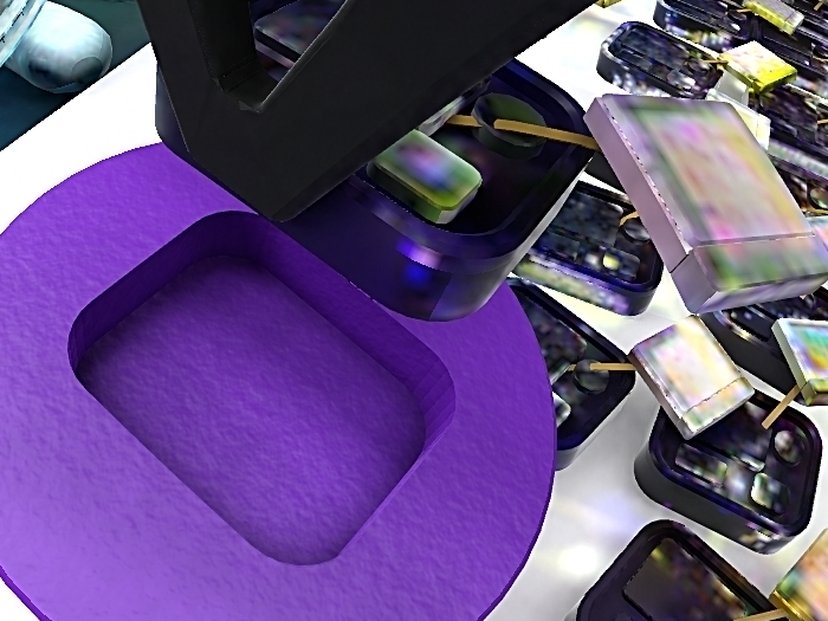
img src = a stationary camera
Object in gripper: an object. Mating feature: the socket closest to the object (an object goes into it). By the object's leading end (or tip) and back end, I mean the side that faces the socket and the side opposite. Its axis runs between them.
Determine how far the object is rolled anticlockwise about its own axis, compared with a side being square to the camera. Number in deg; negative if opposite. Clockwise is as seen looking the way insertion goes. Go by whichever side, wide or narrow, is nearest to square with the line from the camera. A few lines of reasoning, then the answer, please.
Across its leading end, its midline runs from [228, 64] to [521, 259]
Square to the camera, that would run from [190, 98] to [539, 212]
So it's rolled about 24° clockwise
=> -24
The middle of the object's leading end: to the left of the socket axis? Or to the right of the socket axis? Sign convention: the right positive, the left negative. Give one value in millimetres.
1.6
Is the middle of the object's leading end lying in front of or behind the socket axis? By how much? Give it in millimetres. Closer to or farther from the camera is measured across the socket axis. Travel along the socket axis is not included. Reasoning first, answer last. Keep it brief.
Leading end at [366, 151], socket at [268, 367]
Gap along the axis ≈ 28.1 mm
Pushed straight in, it lands at [317, 271]
Its miss has a component of 107.3 px away from the viewer
Scale that way ≈ 5.44 px/mm
Offset = 107.3 / 5.44 = 19.7 mm
=> 19.7 mm behind
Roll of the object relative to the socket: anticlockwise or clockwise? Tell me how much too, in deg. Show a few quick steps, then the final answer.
Across its leading end, its midline runs from [228, 64] to [521, 259]
Matched to the socket, that would run from [229, 63] to [521, 260]
So it's rolled about 0°
=> 0°
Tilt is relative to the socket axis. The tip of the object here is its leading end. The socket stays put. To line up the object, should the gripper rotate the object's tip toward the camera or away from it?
Rotate the tip 2° away from the camera.
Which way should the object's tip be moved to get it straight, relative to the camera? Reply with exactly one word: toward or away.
away
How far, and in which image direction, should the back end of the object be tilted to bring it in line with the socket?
3° to the right
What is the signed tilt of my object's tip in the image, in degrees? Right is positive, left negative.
3°
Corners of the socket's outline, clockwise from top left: [39, 342], [236, 191], [478, 389], [309, 596]
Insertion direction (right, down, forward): [-0.17, 0.48, 0.86]
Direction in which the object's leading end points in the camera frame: [-0.14, 0.53, 0.84]
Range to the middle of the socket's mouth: 10.6 cm
